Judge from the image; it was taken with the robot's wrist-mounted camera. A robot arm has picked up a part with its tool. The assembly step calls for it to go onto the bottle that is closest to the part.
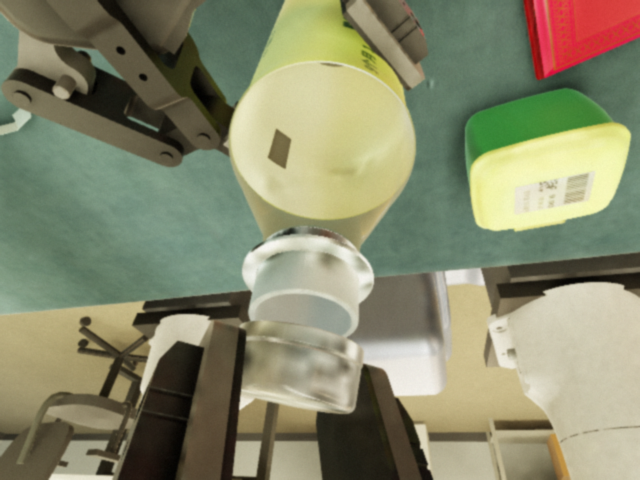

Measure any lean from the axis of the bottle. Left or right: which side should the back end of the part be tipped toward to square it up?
Right
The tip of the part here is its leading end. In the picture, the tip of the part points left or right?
right
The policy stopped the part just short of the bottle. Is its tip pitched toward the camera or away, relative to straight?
Its tip is pitched toward the camera.
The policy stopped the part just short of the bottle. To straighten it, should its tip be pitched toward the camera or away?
Its tip should be pitched away from the camera.
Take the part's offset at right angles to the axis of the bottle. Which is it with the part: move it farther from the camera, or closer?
Move it closer to the camera, 1.8 mm.
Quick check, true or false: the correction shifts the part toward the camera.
True
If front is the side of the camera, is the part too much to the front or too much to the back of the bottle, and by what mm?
Too much to the back, 1.8 mm.
